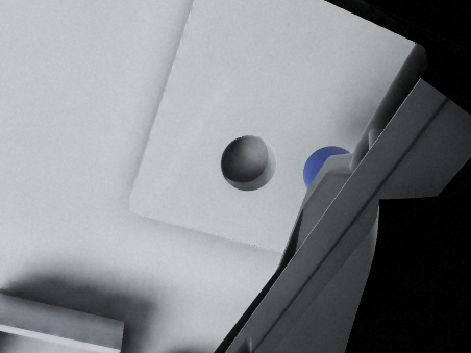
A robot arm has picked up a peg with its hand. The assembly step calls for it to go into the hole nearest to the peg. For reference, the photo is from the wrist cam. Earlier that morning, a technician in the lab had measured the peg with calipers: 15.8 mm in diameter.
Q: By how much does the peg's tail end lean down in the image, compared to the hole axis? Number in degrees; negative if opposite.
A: 5

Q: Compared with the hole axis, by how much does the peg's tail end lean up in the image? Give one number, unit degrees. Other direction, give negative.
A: -5

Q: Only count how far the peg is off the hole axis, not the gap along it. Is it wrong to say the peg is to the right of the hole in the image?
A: No

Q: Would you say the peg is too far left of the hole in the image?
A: No
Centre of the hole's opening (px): [249, 163]
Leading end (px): [330, 173]
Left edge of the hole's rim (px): [221, 164]
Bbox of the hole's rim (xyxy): [221, 135, 276, 190]
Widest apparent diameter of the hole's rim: 56 px
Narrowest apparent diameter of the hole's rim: 54 px
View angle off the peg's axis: 17°
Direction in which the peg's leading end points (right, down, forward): [-0.11, -0.18, 0.98]
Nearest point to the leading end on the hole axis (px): [260, 174]
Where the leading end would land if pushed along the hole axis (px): [311, 162]
